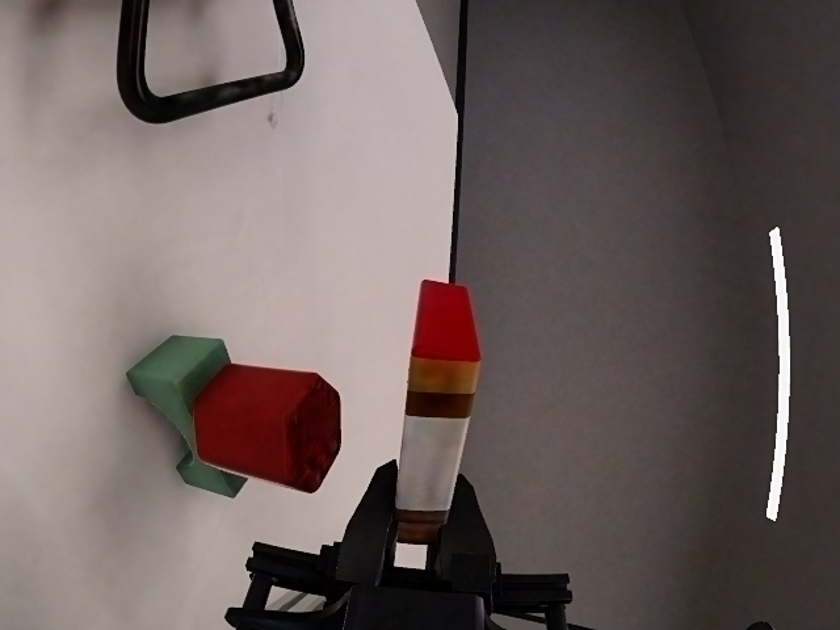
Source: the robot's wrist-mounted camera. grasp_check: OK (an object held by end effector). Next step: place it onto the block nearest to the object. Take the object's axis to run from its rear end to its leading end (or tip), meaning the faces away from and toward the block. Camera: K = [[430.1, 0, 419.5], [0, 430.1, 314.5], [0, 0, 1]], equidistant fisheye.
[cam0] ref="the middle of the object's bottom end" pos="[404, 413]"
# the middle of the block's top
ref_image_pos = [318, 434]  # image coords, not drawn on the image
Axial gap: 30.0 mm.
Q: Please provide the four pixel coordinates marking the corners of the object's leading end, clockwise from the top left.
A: [420, 275], [401, 447], [389, 545], [409, 349]

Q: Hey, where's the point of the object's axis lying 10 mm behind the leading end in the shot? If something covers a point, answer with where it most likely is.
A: [435, 417]

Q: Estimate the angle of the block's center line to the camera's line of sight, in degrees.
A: 62°

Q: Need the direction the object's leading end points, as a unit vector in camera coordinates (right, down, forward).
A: [-0.99, -0.11, 0.00]

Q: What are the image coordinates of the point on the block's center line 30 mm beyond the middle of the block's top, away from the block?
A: [401, 446]

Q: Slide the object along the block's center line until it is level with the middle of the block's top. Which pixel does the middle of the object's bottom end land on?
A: [321, 404]

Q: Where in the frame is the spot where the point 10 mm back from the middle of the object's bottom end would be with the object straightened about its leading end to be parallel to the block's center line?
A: [434, 416]

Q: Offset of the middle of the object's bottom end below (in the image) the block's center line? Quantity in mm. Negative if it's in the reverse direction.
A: -10.5

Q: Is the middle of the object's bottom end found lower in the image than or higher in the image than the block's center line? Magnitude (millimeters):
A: higher, 10.5 mm

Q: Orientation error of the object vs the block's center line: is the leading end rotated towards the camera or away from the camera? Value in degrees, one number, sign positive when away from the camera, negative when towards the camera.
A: -16

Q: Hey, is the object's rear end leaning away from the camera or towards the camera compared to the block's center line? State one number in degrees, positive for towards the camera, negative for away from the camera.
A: -16
